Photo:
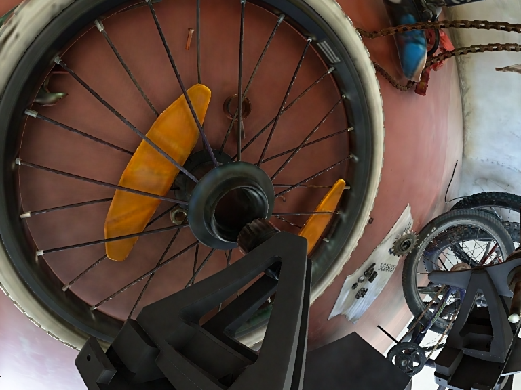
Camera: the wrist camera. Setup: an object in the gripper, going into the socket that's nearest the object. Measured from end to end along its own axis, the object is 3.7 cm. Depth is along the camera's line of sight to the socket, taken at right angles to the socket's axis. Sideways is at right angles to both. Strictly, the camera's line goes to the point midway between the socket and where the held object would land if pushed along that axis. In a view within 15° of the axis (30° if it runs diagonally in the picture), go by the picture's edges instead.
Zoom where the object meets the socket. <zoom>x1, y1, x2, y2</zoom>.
<zoom>180, 160, 320, 300</zoom>
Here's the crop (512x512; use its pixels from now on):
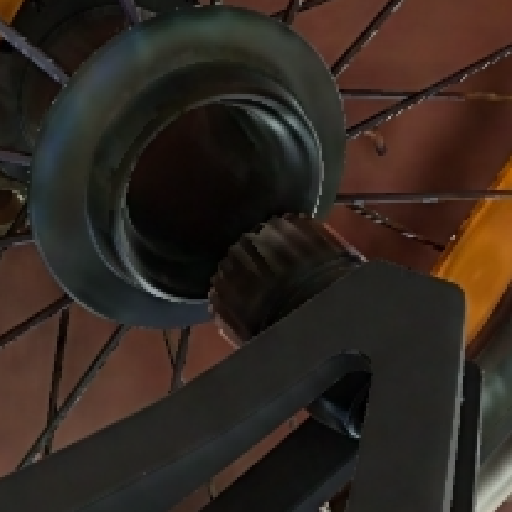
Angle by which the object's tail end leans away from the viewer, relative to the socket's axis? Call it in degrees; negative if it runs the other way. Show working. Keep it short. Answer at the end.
If it were straight, the object would be seen about 42° from end-on
It's seen about 53° from end-on
Its tail end leans 53 - 42 = 11° away from the viewer, so its leading end points toward the viewer
Answer: 11
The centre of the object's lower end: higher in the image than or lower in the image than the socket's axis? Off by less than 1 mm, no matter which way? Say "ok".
lower
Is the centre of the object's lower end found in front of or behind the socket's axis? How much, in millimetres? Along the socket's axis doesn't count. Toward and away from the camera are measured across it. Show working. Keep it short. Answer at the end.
Leading end at (264, 270), socket at (223, 201)
Gap along the axis ≈ 8.1 mm
Pushed straight in, it lands at (241, 247)
Its miss has a component of 45.0 px away from the viewer
Scale that way ≈ 4.85 px/mm
Offset = 45.0 / 4.85 = 9.3 mm
Answer: behind, 9.3 mm
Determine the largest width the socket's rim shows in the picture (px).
213 px
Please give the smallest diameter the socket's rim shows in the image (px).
172 px
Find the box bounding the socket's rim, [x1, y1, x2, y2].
[122, 98, 314, 294]
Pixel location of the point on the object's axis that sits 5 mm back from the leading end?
(283, 288)
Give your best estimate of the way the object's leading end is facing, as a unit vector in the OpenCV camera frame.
[-0.60, -0.45, 0.66]
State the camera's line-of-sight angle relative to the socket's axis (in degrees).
36 degrees
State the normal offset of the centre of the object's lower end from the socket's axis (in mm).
9.9 mm
